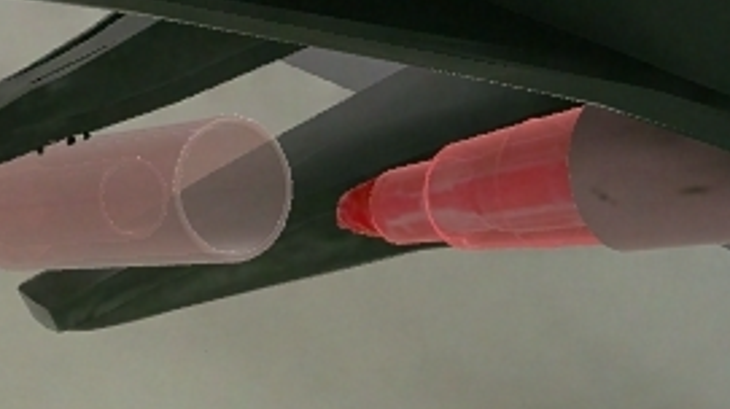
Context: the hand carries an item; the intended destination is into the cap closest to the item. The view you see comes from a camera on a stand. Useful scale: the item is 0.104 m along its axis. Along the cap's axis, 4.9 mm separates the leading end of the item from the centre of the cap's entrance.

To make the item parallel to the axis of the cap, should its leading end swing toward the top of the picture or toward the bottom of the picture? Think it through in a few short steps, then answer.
Leading end at (340, 212)
30 mm back along its center line: (667, 159)
If it were straight, that would be at (645, 193)
The difference has a component of 31.9 px toward the top of the picture
At about 15.17 px/mm, that's 31.9 / 15.17 = 2.1 mm
Its rear end leans asin(2.1 / 30) = 4° that way, so its leading end points toward the bottom of the picture
So: Up
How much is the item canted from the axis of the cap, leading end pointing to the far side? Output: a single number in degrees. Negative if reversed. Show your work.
If it were straight, the item would be seen about 40° from end-on
It's seen about 45° from end-on
Its rear end leans 45 - 40 = 5° to the far side, so its leading end points to the near side
So: -5
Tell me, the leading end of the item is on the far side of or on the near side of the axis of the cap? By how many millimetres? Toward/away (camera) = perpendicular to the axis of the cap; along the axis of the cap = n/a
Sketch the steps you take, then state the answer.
Leading end at (340, 212), cap at (233, 188)
Gap along the axis ≈ 4.9 mm
Pushed straight in, it lands at (302, 214)
Its miss has a component of 67.4 px to the far side
Scale that way ≈ 9.38 px/mm
Offset = 67.4 / 9.38 = 7.2 mm
So: Far side, 7.2 mm
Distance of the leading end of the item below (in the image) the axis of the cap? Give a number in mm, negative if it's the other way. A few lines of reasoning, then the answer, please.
Leading end at (340, 212), cap at (233, 188)
Gap along the axis ≈ 4.9 mm
Pushed straight in, it lands at (302, 214)
Its miss has a component of 31.8 px toward the bottom of the picture
Scale that way ≈ 11.61 px/mm
Offset = 31.8 / 11.61 = 2.7 mm
So: 2.7
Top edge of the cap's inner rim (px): (229, 124)
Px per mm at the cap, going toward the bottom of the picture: 11.8
